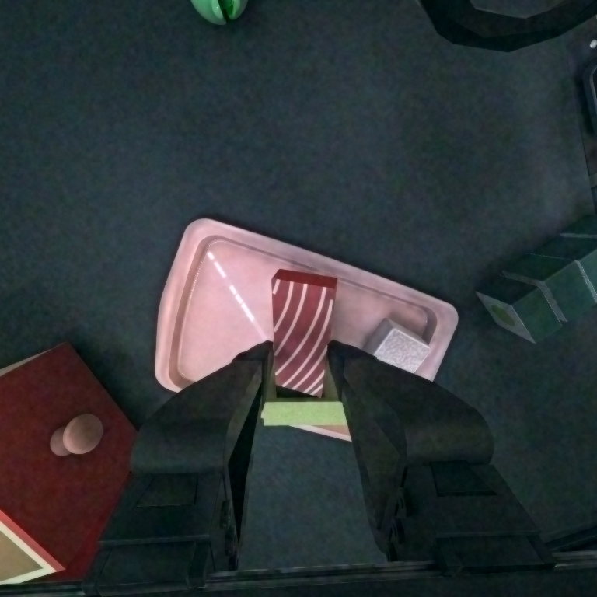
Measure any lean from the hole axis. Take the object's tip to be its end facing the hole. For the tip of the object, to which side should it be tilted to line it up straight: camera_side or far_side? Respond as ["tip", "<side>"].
["tip", "camera_side"]
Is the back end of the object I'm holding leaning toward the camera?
Yes.
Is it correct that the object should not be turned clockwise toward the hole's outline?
Yes
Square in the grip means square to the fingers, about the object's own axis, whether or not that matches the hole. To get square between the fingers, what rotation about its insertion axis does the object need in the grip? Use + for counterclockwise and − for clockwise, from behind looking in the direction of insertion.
18°
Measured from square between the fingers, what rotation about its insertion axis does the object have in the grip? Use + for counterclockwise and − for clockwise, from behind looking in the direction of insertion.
-18°
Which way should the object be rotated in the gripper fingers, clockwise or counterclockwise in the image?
Counterclockwise
